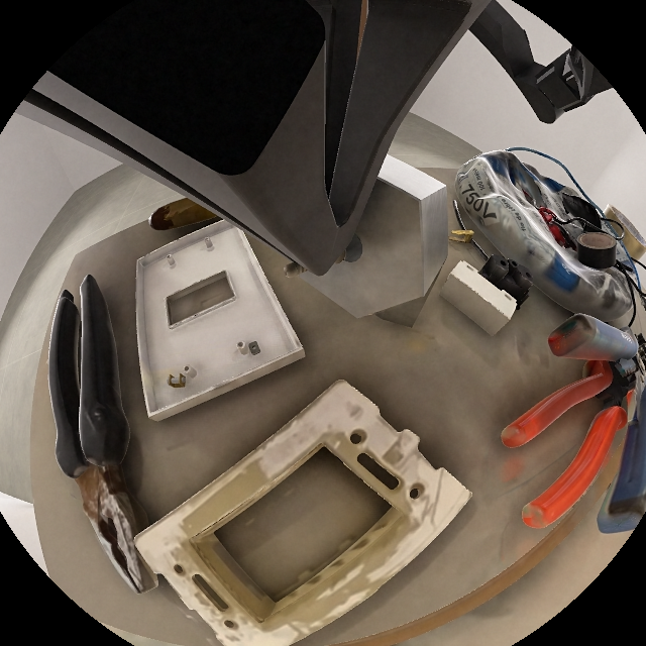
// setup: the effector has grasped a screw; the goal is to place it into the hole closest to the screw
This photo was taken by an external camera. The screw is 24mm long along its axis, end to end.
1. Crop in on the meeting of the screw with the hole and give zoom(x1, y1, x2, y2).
zoom(250, 200, 400, 350)
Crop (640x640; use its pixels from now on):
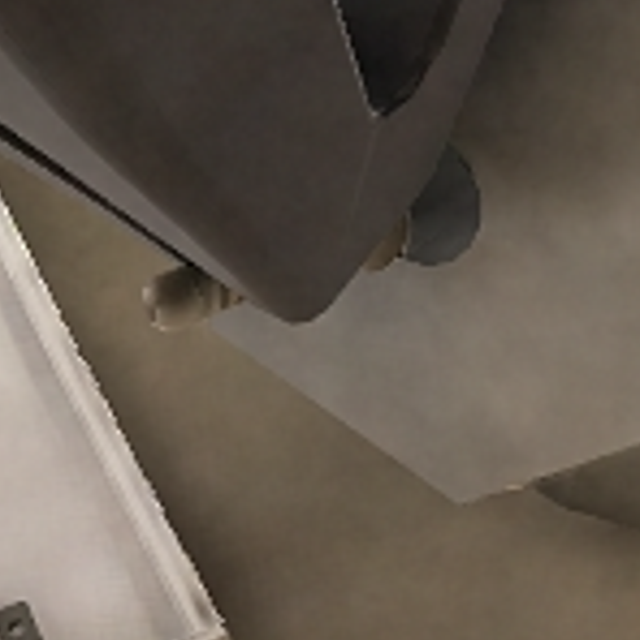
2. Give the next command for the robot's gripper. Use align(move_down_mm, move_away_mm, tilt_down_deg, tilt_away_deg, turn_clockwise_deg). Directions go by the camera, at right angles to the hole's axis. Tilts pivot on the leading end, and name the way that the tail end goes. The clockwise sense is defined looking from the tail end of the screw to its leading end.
align(-0.2, -2.9, 6, 12, 0)
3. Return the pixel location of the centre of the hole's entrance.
(411, 195)
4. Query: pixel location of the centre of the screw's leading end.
(376, 222)
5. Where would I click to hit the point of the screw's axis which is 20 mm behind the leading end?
(205, 287)
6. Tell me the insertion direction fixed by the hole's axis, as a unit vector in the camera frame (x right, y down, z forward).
[0.58, -0.55, 0.60]
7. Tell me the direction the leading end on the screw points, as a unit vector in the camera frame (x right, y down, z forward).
[0.51, -0.40, 0.76]
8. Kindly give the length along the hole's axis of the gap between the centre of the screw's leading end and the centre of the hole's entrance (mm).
1.3 mm
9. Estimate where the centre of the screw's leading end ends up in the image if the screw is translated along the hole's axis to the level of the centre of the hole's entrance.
(386, 215)
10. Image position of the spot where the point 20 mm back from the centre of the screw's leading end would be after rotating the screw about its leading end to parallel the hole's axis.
(184, 351)
